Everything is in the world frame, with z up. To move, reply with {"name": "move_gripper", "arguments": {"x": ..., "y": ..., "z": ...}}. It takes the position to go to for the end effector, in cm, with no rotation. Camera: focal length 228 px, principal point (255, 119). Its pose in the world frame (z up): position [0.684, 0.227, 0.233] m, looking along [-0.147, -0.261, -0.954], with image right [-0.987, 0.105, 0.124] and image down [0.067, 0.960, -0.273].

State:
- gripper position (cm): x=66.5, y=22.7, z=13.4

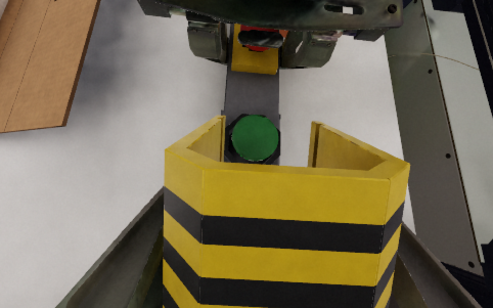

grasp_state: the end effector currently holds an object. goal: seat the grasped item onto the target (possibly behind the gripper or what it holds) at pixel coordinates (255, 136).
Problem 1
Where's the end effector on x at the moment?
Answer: 66.5 cm
